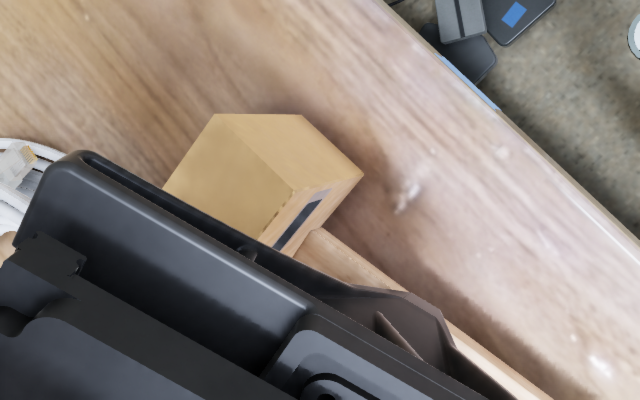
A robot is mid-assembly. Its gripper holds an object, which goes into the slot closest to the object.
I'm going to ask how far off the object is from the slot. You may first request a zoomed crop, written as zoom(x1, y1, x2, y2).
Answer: zoom(140, 140, 360, 360)
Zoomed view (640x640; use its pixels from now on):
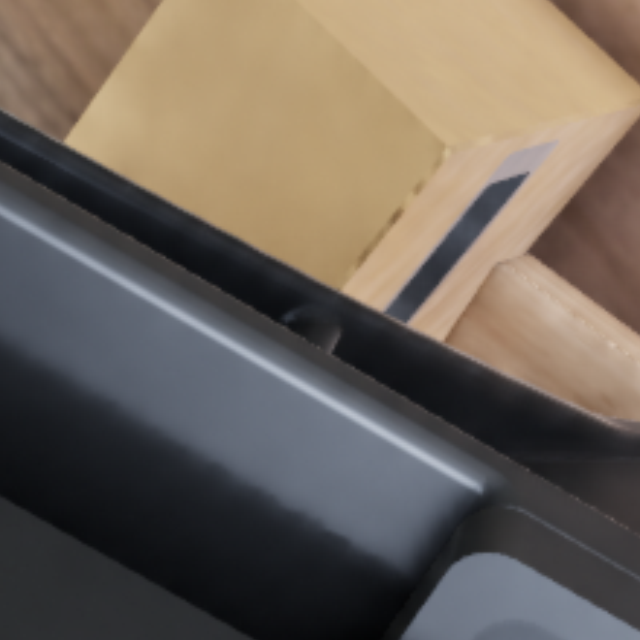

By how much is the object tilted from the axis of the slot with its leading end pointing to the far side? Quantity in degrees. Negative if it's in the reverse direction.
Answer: 1

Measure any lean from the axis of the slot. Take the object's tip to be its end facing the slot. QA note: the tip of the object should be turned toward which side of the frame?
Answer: Right

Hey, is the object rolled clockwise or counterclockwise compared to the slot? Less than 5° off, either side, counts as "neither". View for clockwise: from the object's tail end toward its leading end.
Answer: clockwise

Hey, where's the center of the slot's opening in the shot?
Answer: (407, 303)

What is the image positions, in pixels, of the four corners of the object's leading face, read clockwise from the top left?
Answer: (496, 257), (526, 249), (347, 513), (309, 535)

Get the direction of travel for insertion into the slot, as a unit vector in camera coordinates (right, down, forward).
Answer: [-0.71, -0.68, 0.21]

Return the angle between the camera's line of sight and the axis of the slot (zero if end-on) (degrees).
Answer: 78°

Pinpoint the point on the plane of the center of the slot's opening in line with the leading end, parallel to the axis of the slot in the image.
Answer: (372, 344)
